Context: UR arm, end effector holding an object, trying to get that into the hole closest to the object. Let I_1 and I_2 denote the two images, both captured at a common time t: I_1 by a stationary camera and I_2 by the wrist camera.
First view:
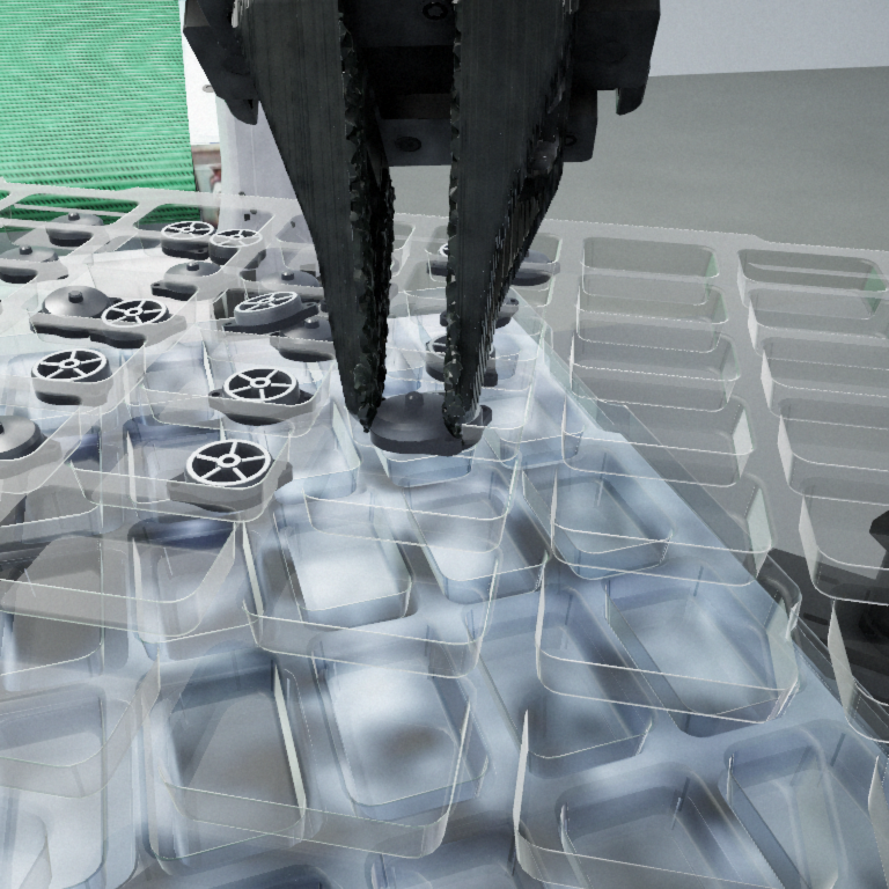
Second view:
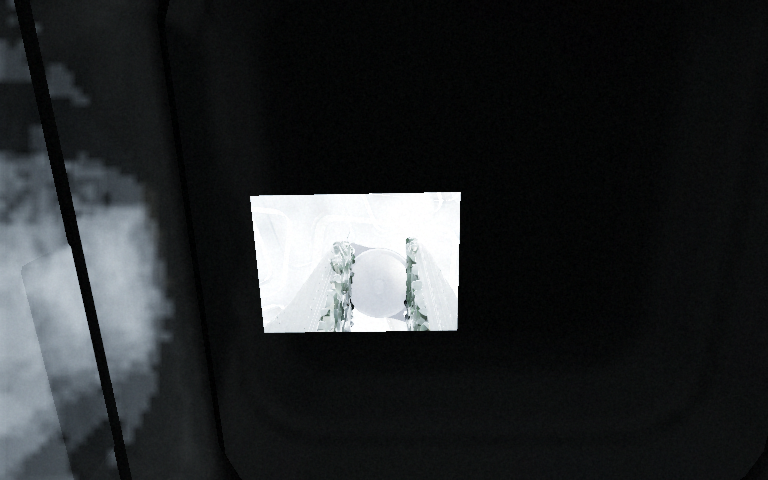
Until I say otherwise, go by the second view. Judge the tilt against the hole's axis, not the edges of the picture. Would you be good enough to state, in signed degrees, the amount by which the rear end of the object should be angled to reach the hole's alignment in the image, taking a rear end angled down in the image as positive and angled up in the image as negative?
-8°
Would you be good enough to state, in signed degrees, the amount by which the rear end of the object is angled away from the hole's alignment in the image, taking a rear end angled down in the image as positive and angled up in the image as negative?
+8°
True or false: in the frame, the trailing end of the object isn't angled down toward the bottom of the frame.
False
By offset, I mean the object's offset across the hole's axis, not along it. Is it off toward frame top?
No
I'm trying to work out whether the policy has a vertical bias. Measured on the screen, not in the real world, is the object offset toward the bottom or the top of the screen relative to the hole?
Bottom
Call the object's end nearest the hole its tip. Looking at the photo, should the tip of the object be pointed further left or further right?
It should be pointed further right.
